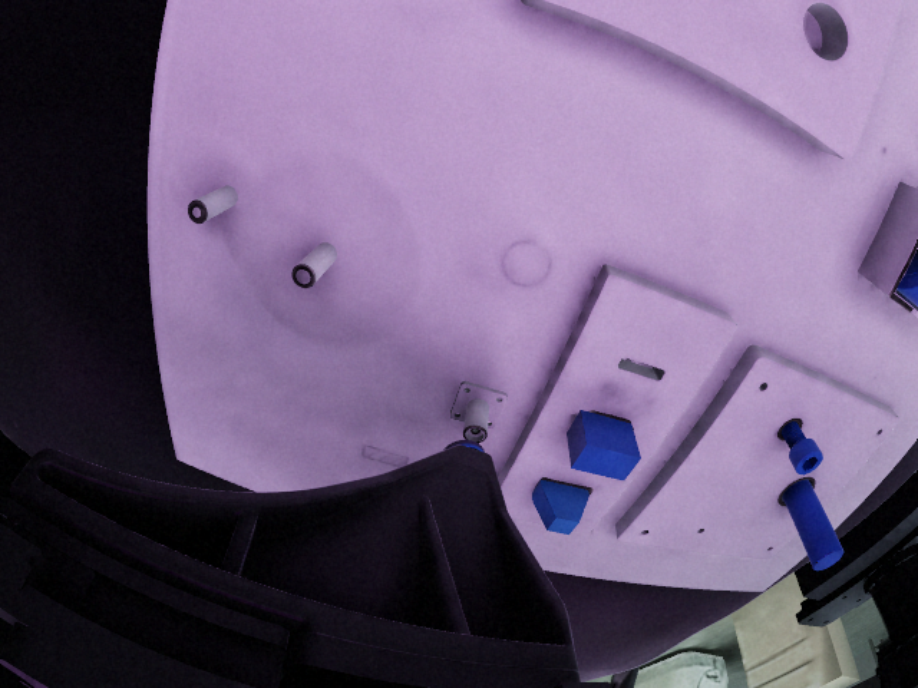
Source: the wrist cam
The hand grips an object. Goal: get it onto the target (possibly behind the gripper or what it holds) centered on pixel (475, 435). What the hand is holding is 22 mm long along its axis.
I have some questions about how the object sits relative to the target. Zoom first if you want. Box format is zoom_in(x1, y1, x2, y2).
zoom_in(380, 370, 530, 520)
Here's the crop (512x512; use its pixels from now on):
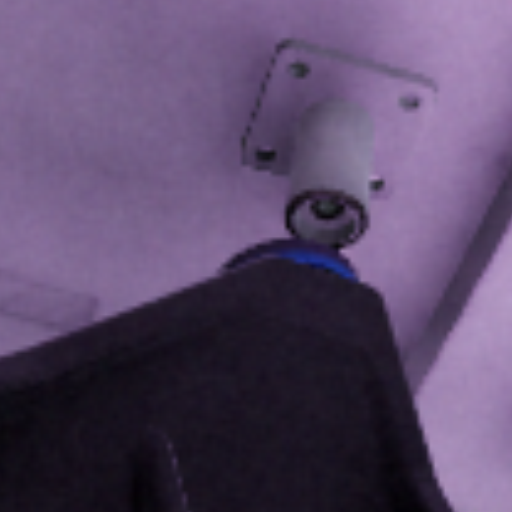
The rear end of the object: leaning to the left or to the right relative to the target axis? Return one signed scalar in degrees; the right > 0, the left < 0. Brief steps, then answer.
Leading end at (285, 287)
10 mm back along its center line: (293, 362)
If it were straight, that would be at (274, 362)
The difference has a component of 19.0 px to the right
At about 10.78 px/mm, that's 19.0 / 10.78 = 1.8 mm
Its rear end leans asin(1.8 / 10) = 10° that way, so its leading end points to the left
Answer: 10
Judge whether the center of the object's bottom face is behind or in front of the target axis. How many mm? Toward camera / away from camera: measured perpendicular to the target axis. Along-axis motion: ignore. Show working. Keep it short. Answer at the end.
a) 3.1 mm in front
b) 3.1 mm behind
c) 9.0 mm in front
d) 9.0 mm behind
Leading end at (285, 287), target at (325, 222)
Gap along the axis ≈ 6.7 mm
Pushed straight on, it lands at (291, 241)
Its miss has a component of 22.2 px away from the viewer
Scale that way ≈ 7.12 px/mm
Offset = 22.2 / 7.12 = 3.1 mm
Answer: b
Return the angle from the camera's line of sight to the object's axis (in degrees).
46°
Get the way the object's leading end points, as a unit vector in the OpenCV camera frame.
[-0.08, -0.52, 0.85]
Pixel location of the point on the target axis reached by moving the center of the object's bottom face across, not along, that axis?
(320, 269)
